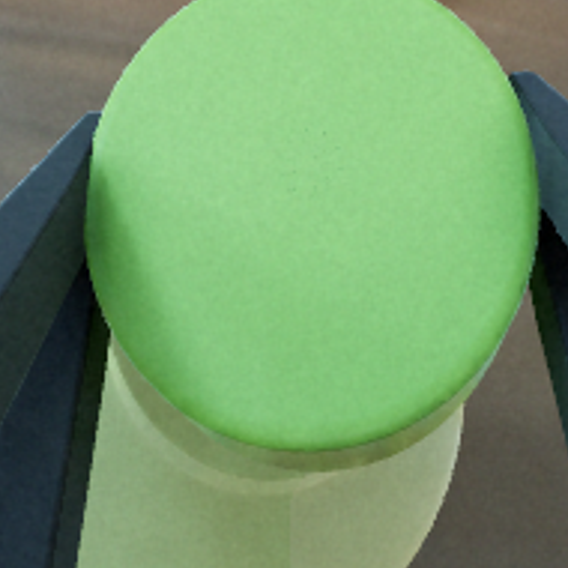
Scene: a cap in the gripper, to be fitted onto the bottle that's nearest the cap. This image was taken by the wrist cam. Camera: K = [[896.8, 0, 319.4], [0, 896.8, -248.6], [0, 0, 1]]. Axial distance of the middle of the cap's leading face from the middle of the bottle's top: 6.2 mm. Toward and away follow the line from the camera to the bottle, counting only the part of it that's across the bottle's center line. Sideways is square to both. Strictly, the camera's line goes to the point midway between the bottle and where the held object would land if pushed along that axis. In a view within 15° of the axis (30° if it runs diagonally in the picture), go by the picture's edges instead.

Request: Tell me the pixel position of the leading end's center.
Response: [318, 223]
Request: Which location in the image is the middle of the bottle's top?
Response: [274, 268]
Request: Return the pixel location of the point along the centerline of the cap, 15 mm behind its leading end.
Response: [312, 183]
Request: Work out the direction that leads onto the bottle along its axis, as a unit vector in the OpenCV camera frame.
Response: [-0.17, 0.72, 0.68]
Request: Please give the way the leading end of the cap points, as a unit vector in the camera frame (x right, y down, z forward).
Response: [0.05, 0.68, 0.73]
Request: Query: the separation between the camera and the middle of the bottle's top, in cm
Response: 12.9 cm
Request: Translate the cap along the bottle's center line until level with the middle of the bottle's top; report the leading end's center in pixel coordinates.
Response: [310, 240]
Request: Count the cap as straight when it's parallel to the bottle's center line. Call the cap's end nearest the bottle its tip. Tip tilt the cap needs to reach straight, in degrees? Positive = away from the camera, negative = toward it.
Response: -8.8°
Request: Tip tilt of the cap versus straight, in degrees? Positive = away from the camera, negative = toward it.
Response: +8.8°
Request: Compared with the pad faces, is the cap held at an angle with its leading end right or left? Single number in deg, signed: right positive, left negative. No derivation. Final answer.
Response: 1.8
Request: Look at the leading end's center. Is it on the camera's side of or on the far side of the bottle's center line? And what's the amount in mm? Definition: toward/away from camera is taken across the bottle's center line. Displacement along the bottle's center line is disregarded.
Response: 5.0 mm to the far side
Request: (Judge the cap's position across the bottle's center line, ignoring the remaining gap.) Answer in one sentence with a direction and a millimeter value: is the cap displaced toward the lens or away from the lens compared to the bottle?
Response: It is displaced 5.0 mm away from the lens.
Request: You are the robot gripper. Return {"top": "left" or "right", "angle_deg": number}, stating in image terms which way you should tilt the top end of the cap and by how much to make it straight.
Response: {"top": "right", "angle_deg": 9.5}
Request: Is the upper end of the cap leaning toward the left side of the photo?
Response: Yes
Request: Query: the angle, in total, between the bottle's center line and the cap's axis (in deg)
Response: 12.9
